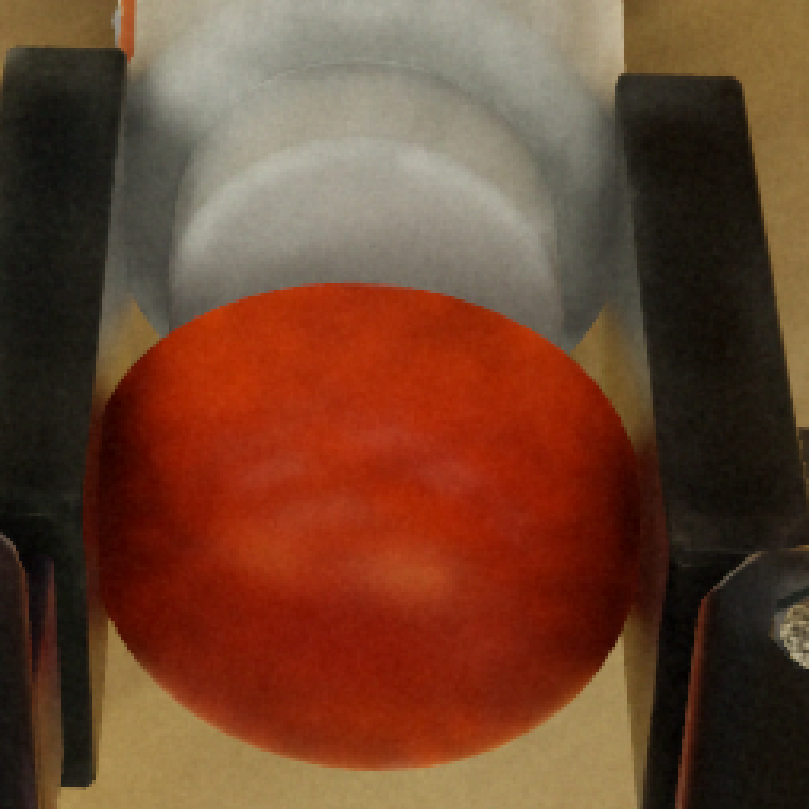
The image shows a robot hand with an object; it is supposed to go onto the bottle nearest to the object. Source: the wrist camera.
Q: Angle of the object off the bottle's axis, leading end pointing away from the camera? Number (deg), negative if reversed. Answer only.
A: -12.6
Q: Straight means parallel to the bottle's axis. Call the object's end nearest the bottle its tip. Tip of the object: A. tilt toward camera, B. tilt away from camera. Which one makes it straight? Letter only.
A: B
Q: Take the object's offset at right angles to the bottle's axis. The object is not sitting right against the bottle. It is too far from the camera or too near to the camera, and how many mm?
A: Too far from the camera, by 6.4 mm.
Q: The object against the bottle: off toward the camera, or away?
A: away
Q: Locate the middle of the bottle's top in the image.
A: (362, 319)
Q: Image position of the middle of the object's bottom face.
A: (361, 478)
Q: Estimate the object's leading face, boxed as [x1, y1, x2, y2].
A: [89, 277, 638, 663]
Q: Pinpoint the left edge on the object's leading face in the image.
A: (88, 465)
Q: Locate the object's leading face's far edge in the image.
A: (358, 664)
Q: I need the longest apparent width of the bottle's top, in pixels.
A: 401 px
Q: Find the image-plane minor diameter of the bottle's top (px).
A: 340 px
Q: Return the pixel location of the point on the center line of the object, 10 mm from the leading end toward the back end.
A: (360, 624)
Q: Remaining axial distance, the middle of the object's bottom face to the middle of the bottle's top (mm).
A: 5.7 mm
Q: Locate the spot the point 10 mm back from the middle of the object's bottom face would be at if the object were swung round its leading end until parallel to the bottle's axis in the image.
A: (359, 592)
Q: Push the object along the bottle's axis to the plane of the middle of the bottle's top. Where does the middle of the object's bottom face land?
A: (362, 419)
